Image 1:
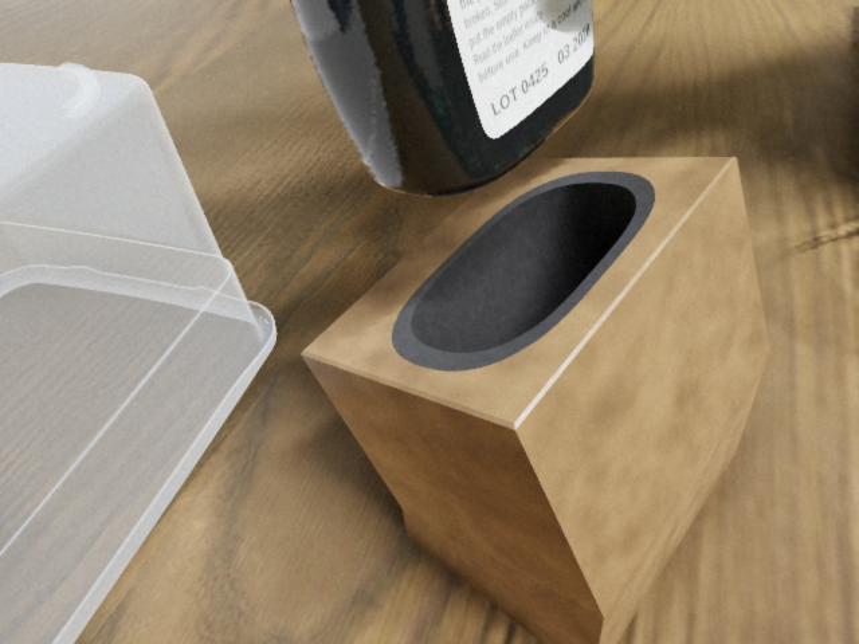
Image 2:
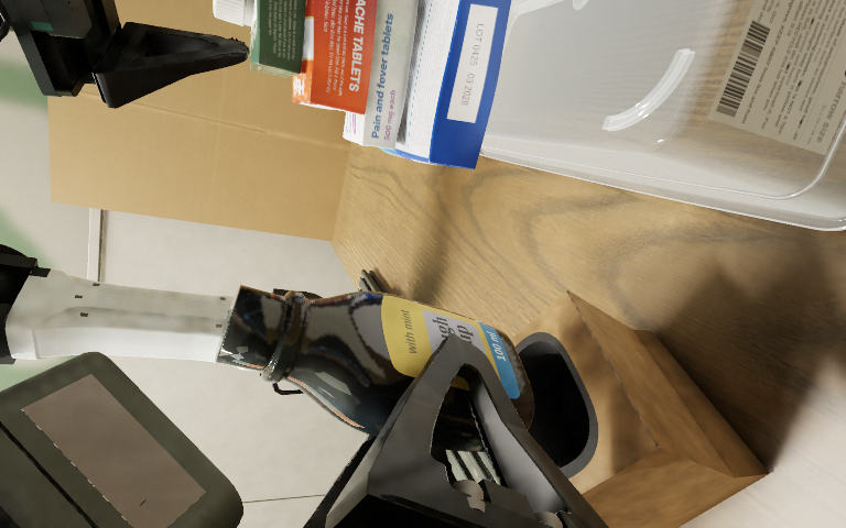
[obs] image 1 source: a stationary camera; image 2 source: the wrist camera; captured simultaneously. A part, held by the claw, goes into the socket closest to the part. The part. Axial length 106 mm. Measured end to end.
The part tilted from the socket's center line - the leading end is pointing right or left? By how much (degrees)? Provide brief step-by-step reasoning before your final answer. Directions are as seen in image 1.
Leading end at (487, 132)
20 mm back along its center line: (461, 26)
If it were straight, that would be at (447, 28)
The difference has a component of 13.1 px right
At about 5.94 px/mm, that's 13.1 / 5.94 = 2.2 mm
Its back end leans asin(2.2 / 20) = 6° that way, so its leading end points left
So: 6° left
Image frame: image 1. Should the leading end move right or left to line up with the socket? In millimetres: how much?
1.9 mm left
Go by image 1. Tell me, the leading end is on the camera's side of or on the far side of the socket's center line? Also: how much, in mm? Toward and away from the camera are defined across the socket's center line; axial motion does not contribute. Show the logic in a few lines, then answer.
Image 1: leading end at (487, 132), socket at (524, 258)
Image 2: leading end at (502, 387), socket at (543, 399)
Let g be the gap along the axis, d the offset away from image 1's camera, and s the offset to the right in image 1
s ≈ 1.9 mm
In image 1 it looks 24.6 mm out along the axis: 0.86 g + 0.51 d = 24.6
In image 2 it looks 16.1 mm out along the axis: 0.67 g - 0.74 d - 0.08 s = 16.1
Solving: g = 27.1 mm, d = 2.6 mm
So: 2.6 mm to the far side
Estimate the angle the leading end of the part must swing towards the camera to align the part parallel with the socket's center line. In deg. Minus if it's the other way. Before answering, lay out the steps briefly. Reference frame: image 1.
If it were straight, the part would be seen about 70° from end-on
It's seen about 65° from end-on
Its back end leans 70 - 65 = 5° towards the camera, so its leading end points away from the camera
So: 5
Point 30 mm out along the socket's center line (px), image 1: (473, 127)
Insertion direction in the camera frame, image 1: [0.38, 0.76, 0.53]
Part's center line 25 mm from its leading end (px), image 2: (450, 375)
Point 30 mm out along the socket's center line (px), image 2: (495, 379)
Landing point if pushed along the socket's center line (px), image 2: (547, 405)
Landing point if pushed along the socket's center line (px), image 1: (531, 249)
